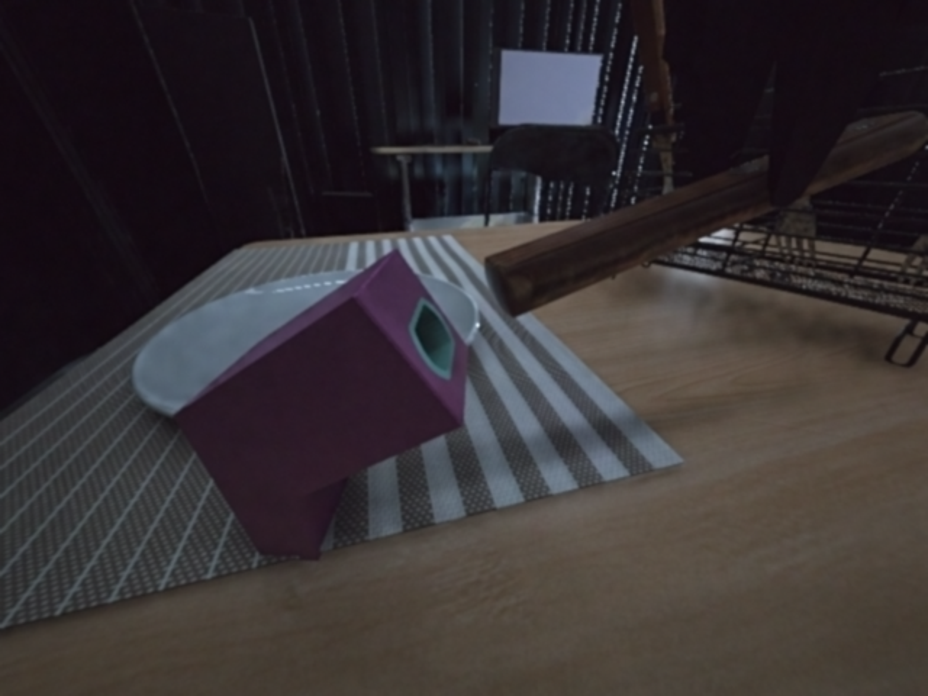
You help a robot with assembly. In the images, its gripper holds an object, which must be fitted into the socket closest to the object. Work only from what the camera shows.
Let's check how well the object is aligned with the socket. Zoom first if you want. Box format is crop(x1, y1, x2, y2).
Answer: crop(350, 0, 850, 500)
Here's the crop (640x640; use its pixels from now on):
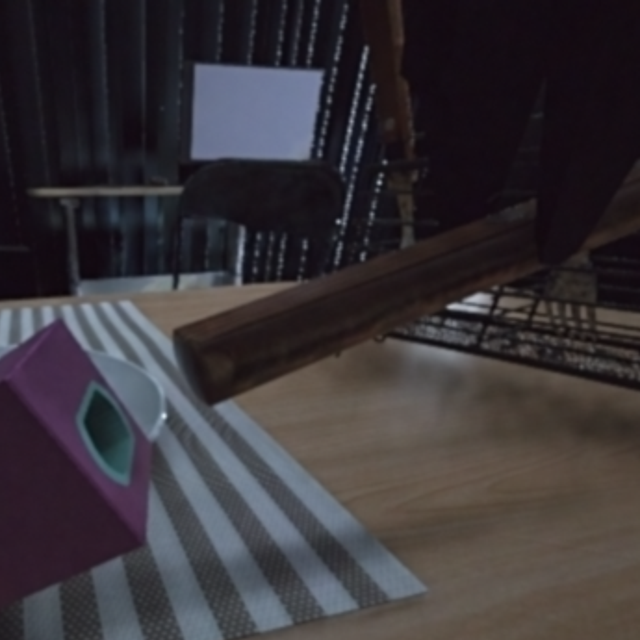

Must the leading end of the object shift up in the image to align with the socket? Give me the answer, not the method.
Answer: No

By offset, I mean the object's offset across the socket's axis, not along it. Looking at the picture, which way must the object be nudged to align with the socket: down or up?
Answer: Down
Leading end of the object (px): [180, 370]
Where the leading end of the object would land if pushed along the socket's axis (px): [101, 415]

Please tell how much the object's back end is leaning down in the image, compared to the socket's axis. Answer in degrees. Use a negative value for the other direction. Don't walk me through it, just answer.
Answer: 9
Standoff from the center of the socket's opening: 17.7 mm
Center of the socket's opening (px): [109, 430]

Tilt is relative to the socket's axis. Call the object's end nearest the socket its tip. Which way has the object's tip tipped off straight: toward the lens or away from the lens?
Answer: Toward the lens, by 17°.

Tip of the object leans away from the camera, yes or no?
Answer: No
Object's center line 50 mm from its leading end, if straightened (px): [481, 198]
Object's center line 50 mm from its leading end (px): [438, 273]
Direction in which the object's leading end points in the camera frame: [-0.94, 0.35, -0.01]
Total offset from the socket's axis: 3.2 mm
